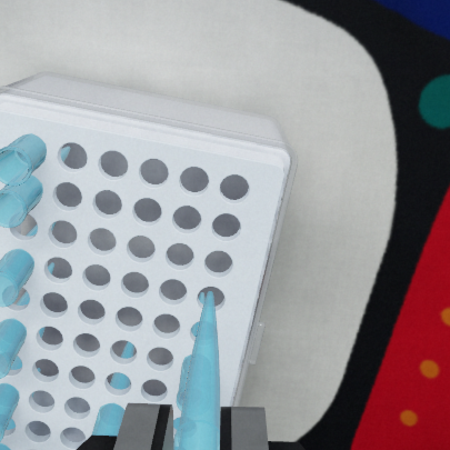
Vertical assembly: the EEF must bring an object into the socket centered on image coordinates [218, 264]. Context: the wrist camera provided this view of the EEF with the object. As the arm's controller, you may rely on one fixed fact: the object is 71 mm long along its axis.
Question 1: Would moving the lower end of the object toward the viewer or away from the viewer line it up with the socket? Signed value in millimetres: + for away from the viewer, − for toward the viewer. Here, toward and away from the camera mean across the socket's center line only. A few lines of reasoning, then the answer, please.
Leading end at (210, 294), socket at (218, 264)
Gap along the axis ≈ 29.4 mm
Pushed straight in, it lands at (213, 251)
Its miss has a component of 12.9 px toward the viewer
Scale that way ≈ 3.51 px/mm
Offset = 12.9 / 3.51 = 3.7 mm
Final answer: 3.7
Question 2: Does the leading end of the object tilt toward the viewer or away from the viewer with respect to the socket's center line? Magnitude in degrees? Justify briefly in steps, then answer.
If it were straight, the object would be seen about 23° from end-on
It's seen about 28° from end-on
Its back end leans 28 - 23 = 5° away from the viewer, so its leading end points toward the viewer
Final answer: toward, 5°
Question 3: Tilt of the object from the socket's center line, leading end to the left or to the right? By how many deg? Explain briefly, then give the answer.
Leading end at (210, 294)
50 mm back along its center line: (199, 432)
If it were straight, that would be at (202, 408)
The difference has a component of 2.2 px to the left
At about 5.88 px/mm, that's 2.2 / 5.88 = 0.4 mm
Its back end leans asin(0.4 / 50) = 0° that way
Final answer: 0°
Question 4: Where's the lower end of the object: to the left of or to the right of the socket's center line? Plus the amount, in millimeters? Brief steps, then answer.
Leading end at (210, 294), socket at (218, 264)
Gap along the axis ≈ 29.4 mm
Pushed straight in, it lands at (213, 251)
Its miss has a component of 6.1 px to the left
Scale that way ≈ 3.74 px/mm
Offset = 6.1 / 3.74 = 1.6 mm
Final answer: left, 1.6 mm
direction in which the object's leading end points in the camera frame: [0.05, -0.47, 0.88]
